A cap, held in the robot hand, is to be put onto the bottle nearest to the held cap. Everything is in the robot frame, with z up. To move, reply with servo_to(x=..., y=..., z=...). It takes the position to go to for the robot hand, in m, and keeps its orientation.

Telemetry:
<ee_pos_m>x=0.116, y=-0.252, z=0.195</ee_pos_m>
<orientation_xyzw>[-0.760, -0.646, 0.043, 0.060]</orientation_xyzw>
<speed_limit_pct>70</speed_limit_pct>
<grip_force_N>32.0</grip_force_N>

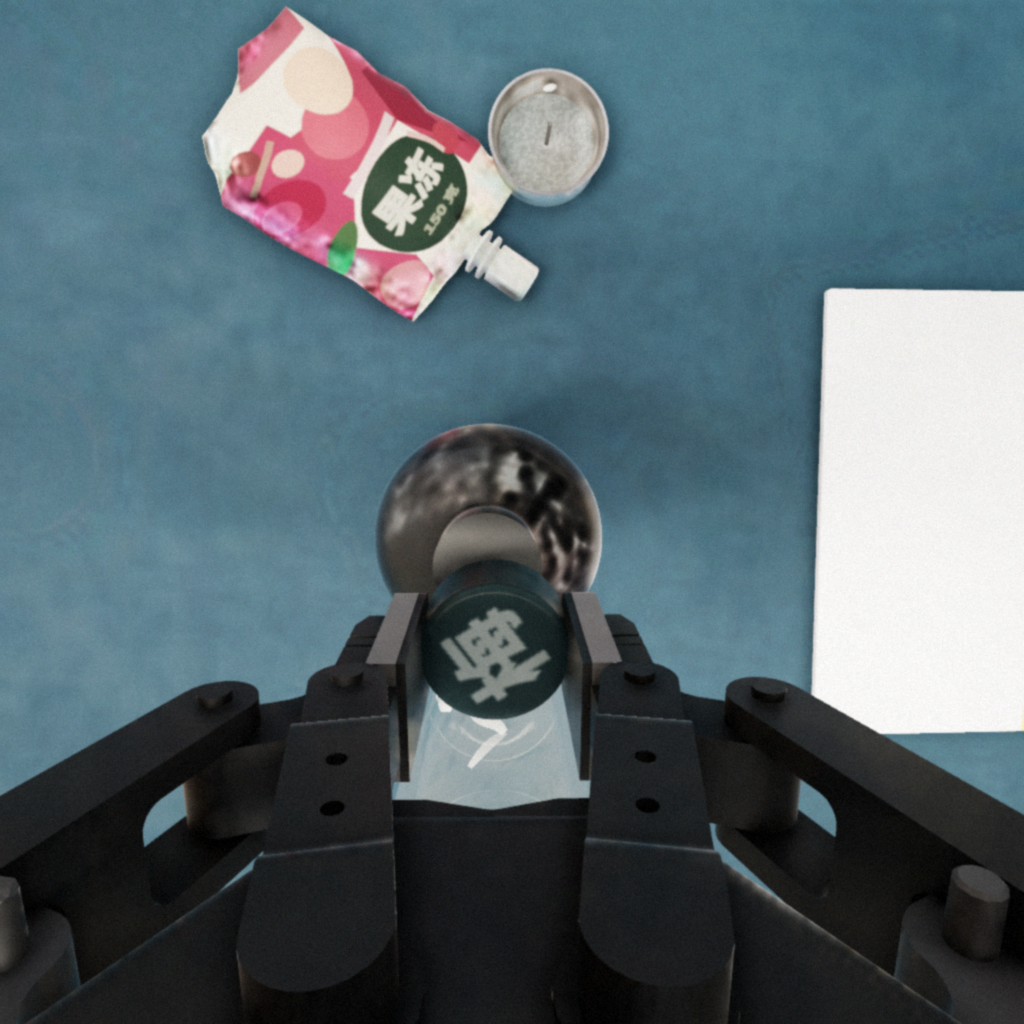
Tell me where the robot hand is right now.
x=0.116, y=-0.252, z=0.195
